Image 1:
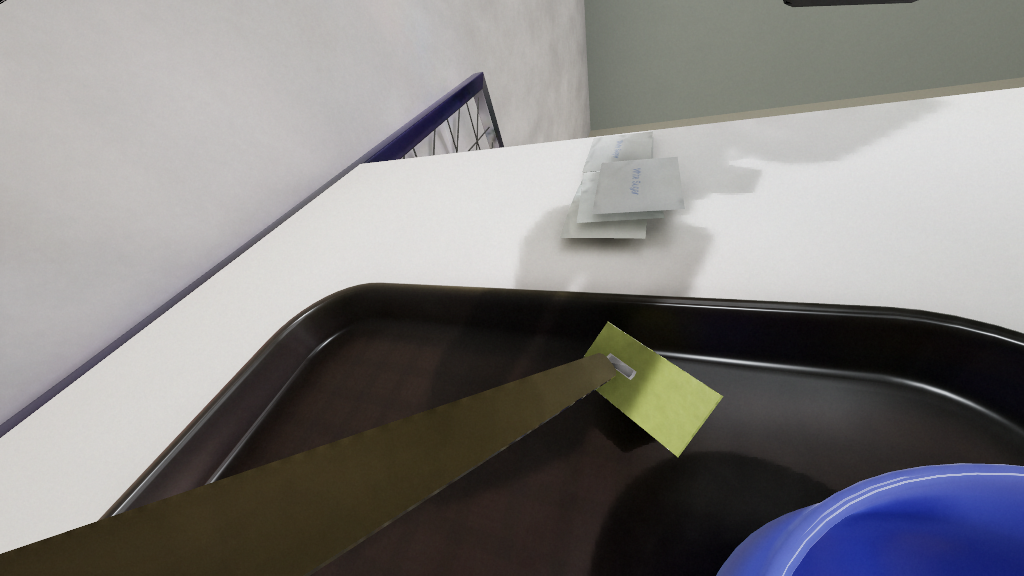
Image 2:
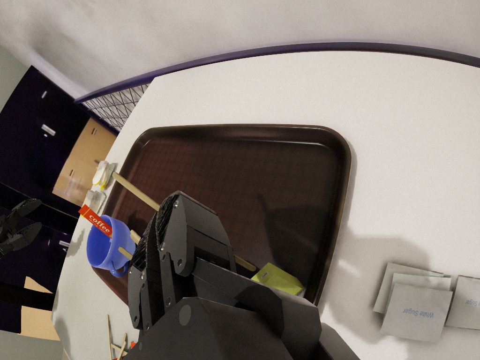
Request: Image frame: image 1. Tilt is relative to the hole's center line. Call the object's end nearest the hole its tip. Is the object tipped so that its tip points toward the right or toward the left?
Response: Its tip points toward the right.

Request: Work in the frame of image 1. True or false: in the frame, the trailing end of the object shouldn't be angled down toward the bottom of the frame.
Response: True

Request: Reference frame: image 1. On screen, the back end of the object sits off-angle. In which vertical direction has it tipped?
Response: Down

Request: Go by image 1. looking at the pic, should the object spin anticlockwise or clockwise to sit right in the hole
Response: anticlockwise

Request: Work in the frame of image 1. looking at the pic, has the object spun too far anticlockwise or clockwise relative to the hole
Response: clockwise

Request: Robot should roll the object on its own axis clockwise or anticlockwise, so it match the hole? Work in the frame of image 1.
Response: anticlockwise

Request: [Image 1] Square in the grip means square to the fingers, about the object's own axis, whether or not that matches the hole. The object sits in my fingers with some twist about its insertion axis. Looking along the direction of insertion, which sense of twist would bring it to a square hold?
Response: Counterclockwise

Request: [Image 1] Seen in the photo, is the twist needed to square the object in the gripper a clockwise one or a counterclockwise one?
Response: It's a counterclockwise twist.

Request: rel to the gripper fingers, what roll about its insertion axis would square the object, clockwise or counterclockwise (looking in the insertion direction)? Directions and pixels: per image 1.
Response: counterclockwise
